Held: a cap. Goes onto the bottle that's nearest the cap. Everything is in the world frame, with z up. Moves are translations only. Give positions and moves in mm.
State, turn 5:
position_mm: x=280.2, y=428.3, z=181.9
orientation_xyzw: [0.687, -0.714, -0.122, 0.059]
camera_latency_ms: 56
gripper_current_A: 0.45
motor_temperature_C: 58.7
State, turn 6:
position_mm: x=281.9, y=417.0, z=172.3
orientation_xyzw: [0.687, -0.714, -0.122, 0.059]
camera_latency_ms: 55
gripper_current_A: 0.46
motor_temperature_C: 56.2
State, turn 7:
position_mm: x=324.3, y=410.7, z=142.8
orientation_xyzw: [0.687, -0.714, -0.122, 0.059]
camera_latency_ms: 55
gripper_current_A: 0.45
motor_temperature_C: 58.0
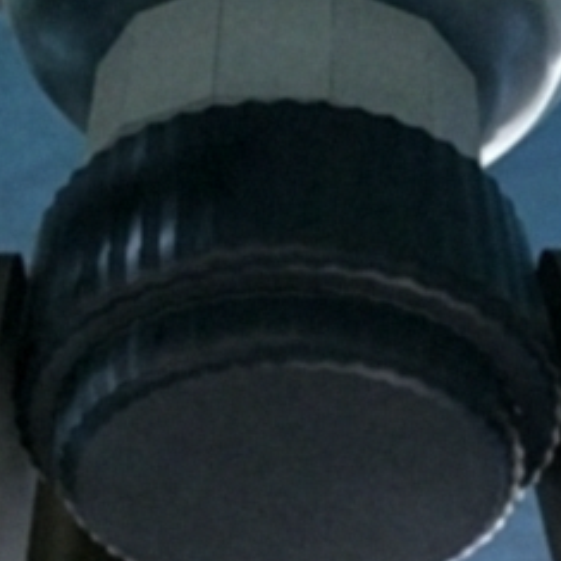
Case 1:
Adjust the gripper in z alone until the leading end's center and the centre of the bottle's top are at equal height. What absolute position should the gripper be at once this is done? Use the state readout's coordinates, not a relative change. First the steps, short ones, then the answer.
Now at x=324.3, y=410.7, z=142.8
Move by x=0.0, y=0.0, z=-7.2
x: 324.3 + 0.0 = 324.3
y: 410.7 + 0.0 = 410.7
z: 142.8 - 7.2 = 135.6
So: x=324.3, y=410.7, z=135.6

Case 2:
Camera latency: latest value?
55 ms
